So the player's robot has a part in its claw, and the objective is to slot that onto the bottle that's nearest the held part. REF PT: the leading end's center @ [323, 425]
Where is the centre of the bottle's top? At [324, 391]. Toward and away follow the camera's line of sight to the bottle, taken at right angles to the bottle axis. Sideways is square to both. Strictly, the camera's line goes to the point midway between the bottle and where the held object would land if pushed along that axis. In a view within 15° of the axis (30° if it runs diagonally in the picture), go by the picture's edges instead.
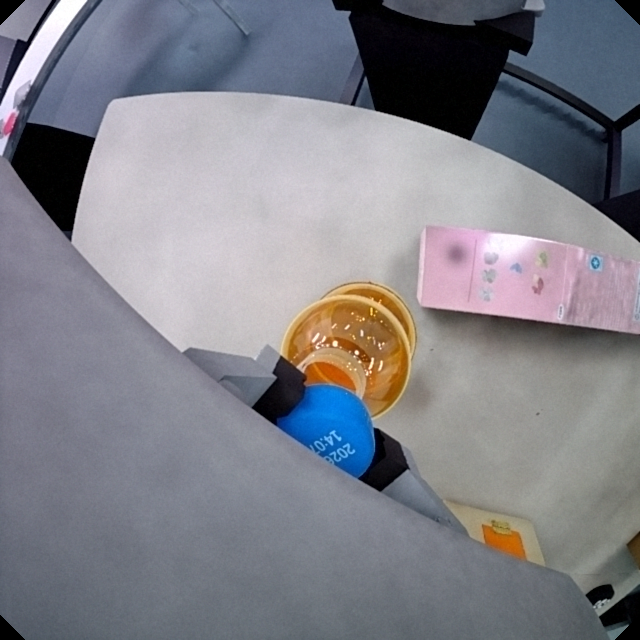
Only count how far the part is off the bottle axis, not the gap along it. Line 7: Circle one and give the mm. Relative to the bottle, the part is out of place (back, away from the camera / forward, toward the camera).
Back, away from the camera, 1.1 mm
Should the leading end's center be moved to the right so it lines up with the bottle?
no
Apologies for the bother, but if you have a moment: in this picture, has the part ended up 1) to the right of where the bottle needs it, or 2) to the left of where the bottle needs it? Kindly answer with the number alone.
1
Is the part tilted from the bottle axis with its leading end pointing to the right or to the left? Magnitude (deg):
14° left
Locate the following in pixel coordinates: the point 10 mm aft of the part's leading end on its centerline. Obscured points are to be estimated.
[322, 445]
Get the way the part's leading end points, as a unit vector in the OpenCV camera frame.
[0.04, -0.24, 0.97]
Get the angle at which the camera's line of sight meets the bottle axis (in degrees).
28
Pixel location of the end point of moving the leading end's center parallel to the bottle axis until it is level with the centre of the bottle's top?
[336, 401]
